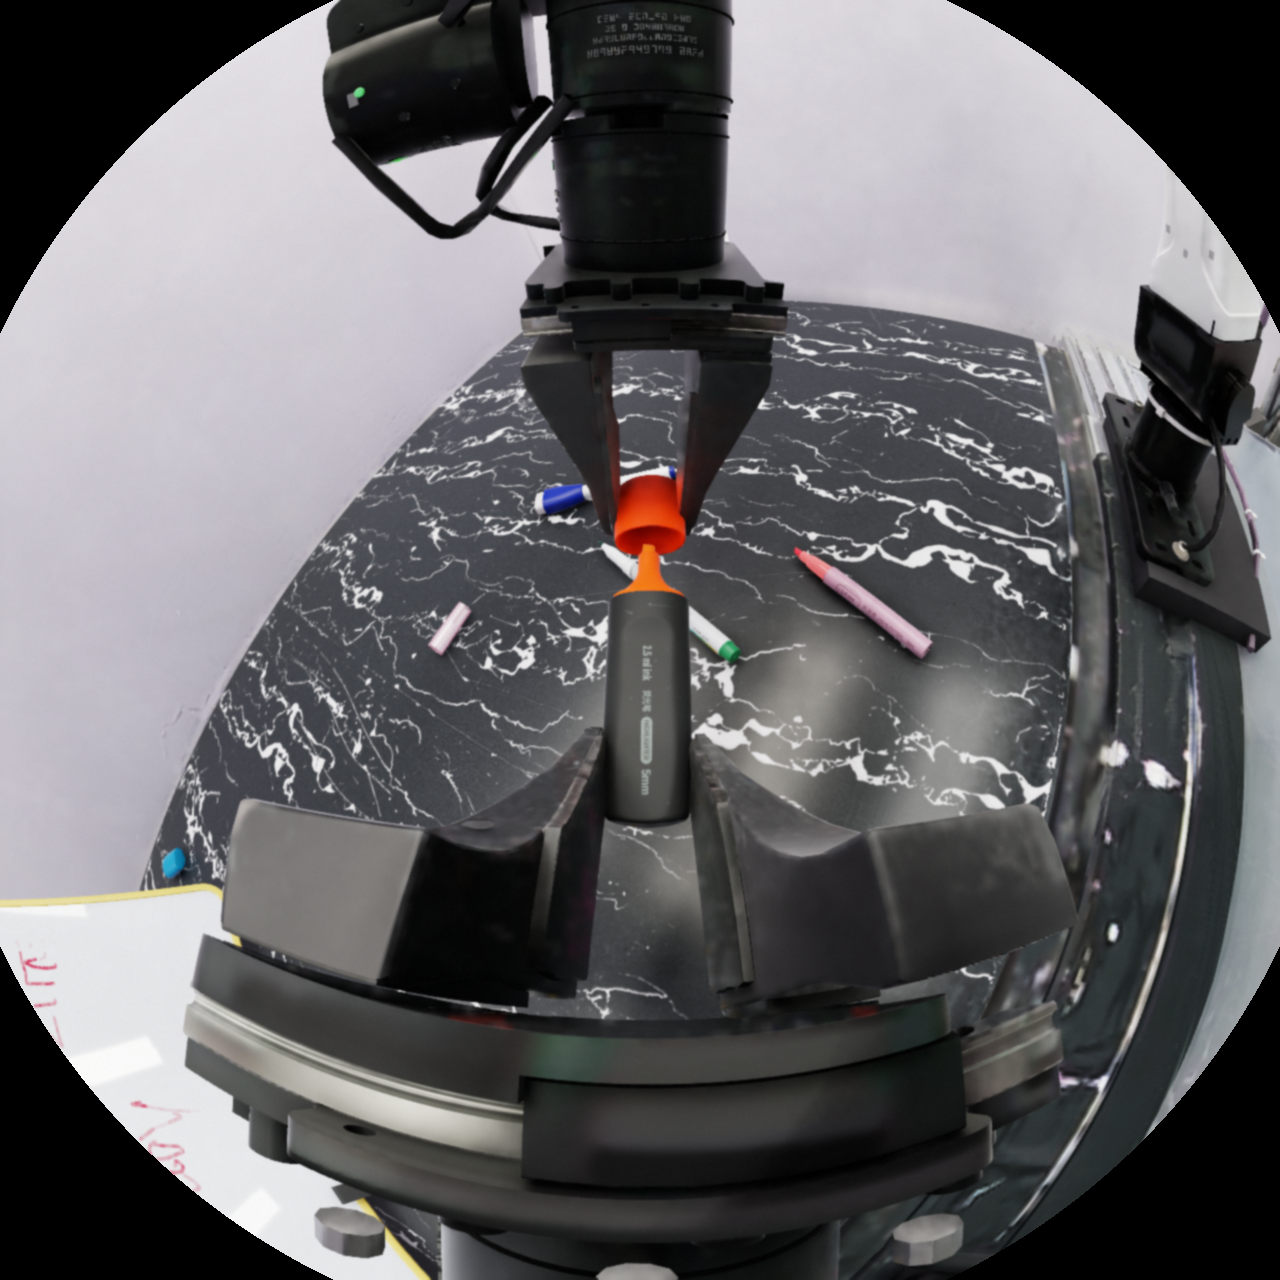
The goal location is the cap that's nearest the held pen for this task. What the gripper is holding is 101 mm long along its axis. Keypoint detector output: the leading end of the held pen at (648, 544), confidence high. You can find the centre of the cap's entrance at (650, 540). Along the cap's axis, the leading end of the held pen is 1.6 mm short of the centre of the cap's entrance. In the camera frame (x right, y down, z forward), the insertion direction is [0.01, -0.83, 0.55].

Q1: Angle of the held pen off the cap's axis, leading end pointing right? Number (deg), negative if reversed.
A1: 0
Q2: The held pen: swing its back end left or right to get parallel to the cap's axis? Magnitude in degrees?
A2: 0°
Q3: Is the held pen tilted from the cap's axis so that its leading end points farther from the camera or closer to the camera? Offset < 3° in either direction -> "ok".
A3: Closer
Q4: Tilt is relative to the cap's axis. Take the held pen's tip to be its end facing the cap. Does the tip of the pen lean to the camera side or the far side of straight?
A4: It leans to the camera side, by 4°.
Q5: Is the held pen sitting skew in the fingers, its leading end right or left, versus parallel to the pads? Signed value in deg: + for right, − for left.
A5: 1
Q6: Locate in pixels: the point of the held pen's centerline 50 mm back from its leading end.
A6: (647, 663)
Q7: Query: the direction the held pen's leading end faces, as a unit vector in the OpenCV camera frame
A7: [0.02, -0.87, 0.49]
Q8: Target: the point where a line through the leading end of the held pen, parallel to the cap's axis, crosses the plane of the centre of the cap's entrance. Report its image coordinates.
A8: (648, 541)
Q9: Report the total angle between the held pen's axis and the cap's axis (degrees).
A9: 4°
